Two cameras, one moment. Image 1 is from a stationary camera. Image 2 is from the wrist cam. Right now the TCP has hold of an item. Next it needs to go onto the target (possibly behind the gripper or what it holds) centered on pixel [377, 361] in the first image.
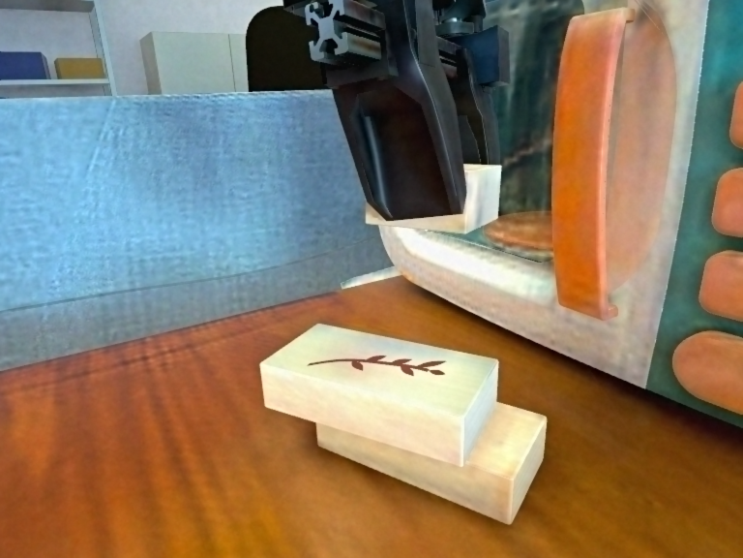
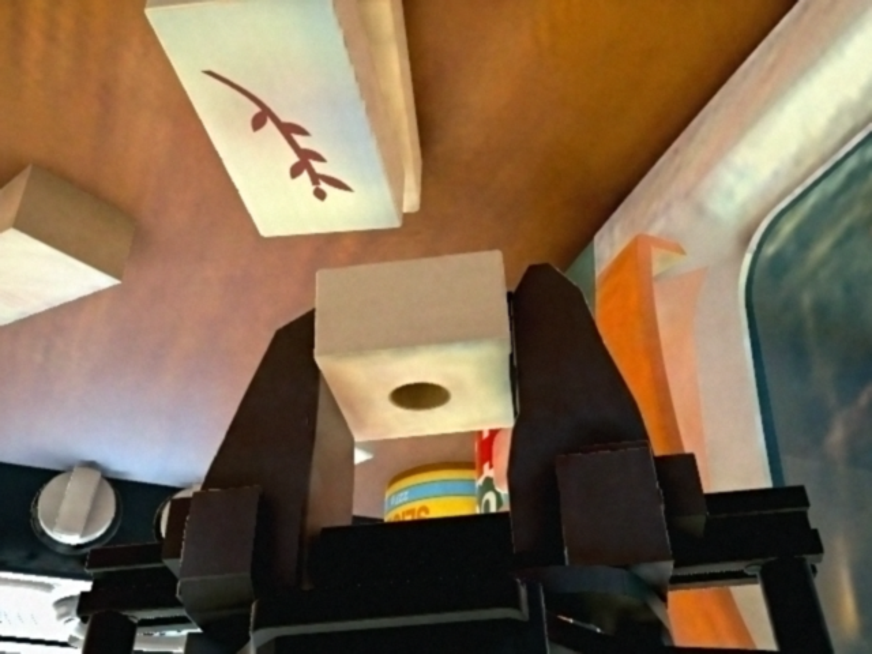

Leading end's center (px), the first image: (433, 221)
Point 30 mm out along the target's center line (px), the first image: (374, 259)
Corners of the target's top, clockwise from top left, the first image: (257, 363), (317, 322), (500, 358), (465, 417)
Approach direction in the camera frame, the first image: [0.04, 0.94, 0.33]
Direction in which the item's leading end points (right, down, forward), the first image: [0.00, 0.96, 0.28]
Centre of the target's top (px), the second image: (290, 134)
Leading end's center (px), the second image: (421, 310)
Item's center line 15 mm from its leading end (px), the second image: (424, 390)
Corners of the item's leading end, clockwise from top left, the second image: (315, 268), (501, 248), (512, 346), (354, 362)
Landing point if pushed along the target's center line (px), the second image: (428, 148)
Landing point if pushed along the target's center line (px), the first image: (432, 330)
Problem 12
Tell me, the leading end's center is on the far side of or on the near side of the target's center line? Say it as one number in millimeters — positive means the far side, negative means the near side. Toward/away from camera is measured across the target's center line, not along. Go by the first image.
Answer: +19.5
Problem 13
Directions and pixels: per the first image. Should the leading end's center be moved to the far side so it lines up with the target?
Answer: No
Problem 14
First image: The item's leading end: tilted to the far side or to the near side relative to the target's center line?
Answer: Near side
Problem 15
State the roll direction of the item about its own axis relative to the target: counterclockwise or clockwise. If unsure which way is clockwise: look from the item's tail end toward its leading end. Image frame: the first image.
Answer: Clockwise
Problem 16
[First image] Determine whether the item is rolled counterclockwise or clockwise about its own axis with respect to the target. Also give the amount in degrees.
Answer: Clockwise, 2 degrees
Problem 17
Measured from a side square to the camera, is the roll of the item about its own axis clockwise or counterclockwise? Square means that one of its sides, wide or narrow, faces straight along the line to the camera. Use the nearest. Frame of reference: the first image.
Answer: Clockwise
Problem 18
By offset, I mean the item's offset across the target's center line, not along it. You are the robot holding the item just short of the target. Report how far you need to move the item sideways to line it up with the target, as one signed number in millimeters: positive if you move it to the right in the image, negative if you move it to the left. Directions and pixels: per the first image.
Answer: -16.6 mm
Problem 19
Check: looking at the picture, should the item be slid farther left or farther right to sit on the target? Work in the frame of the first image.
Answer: Farther left
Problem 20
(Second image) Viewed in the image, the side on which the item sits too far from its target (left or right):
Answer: Right
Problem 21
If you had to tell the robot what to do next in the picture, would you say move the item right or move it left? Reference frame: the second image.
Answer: I'd say move it left.
